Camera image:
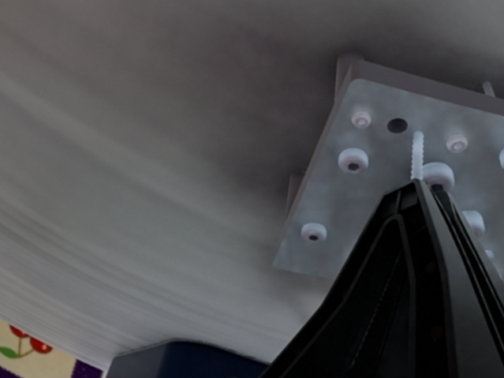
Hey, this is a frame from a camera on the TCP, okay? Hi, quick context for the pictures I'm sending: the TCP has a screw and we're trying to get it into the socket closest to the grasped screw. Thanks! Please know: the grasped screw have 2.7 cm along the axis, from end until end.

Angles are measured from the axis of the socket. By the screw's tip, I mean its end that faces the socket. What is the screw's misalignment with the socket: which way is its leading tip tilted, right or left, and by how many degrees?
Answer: Right, 7 degrees
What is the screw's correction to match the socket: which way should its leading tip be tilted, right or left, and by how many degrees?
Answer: Left, 7 degrees
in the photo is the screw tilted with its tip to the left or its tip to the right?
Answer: right
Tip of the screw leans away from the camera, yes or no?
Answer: No
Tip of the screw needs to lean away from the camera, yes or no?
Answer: Yes
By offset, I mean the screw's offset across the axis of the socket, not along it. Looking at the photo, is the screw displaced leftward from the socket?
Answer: No
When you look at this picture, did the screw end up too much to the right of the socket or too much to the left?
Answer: right
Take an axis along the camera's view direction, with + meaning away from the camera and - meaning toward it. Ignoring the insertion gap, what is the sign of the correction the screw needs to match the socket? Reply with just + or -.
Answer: -
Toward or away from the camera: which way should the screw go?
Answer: Toward the camera
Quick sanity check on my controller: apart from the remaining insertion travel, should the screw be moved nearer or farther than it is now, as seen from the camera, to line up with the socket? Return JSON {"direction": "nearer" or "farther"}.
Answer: {"direction": "nearer"}
